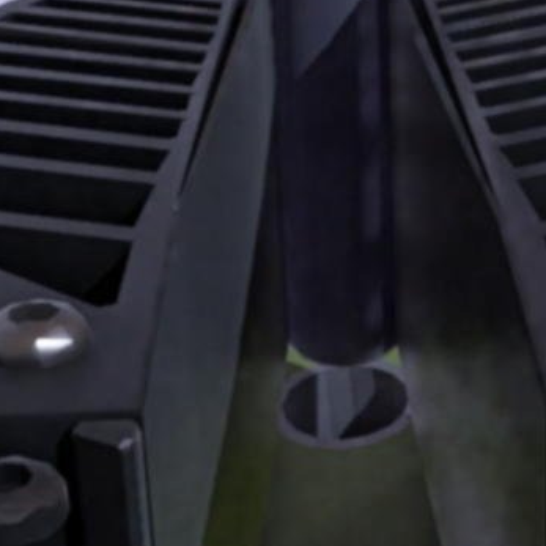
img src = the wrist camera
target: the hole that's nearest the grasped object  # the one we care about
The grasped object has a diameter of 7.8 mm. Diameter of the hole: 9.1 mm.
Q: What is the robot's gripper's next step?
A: Swing the grasped object's rear end 5° to the left and 3° nearer to the camera, pivoting on its leading end. Move the grasped object 4.5 mm further from the camera. Then slide it straight in.
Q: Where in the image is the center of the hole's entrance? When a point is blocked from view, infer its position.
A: [345, 401]
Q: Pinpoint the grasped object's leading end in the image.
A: [344, 344]
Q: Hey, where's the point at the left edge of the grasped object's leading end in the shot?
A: [285, 347]
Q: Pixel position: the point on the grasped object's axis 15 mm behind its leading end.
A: [338, 143]
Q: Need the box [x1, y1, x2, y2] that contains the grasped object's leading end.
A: [286, 316, 401, 373]
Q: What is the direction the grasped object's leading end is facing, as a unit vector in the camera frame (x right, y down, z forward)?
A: [0.03, 0.91, 0.41]
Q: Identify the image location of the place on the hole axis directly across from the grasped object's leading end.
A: [334, 310]
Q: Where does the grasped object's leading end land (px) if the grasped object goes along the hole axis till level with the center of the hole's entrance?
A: [355, 437]
